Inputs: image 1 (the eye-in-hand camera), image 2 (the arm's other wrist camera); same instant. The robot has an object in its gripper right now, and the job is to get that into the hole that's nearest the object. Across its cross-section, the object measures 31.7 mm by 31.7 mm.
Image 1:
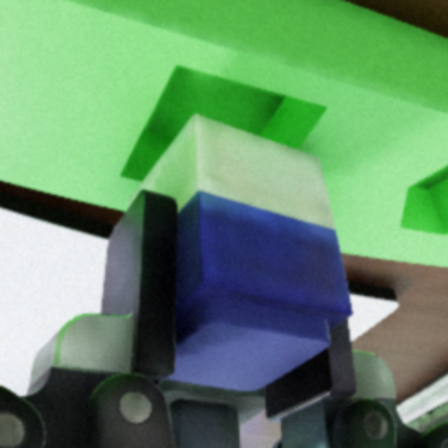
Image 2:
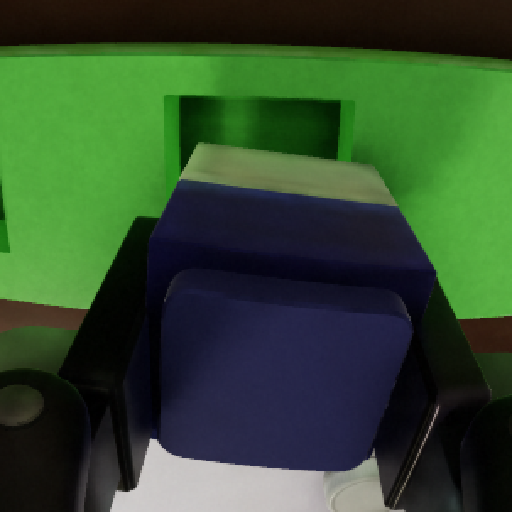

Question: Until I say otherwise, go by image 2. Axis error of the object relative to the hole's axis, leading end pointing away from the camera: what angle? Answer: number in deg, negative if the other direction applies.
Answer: -1
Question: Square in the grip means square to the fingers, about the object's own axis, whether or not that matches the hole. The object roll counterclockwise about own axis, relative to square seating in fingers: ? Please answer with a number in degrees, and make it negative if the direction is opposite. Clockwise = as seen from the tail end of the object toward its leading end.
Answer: -3
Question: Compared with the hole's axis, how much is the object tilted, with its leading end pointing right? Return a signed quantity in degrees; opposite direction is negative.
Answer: 0
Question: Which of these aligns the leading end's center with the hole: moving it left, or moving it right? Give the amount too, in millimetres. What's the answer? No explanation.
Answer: Left, 3.3 mm
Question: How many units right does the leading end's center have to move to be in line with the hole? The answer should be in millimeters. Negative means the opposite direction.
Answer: -3.3
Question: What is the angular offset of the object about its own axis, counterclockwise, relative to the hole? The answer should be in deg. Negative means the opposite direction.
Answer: -6
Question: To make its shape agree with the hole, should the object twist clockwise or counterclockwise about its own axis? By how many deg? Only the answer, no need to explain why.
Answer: Counterclockwise, 6 degrees
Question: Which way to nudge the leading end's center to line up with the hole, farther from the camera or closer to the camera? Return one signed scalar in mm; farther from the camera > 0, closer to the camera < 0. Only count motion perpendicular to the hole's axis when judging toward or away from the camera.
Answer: -7.8
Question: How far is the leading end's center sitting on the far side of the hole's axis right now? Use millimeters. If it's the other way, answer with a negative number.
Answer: 7.8
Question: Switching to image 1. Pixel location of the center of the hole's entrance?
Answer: [220, 144]
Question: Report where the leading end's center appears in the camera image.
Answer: [221, 180]
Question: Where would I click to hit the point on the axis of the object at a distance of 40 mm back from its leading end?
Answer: [234, 343]
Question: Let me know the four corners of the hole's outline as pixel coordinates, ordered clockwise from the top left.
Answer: [176, 64], [328, 107], [254, 206], [119, 176]
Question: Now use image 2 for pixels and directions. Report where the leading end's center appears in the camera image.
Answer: [274, 233]
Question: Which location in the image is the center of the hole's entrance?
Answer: [256, 189]
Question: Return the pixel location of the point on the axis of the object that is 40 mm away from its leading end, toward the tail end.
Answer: [275, 377]
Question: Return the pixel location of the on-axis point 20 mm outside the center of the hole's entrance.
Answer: [254, 232]
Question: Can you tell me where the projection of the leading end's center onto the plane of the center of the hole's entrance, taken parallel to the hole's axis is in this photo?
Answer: [274, 227]
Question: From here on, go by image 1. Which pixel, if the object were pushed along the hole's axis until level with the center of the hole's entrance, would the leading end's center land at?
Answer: [220, 170]
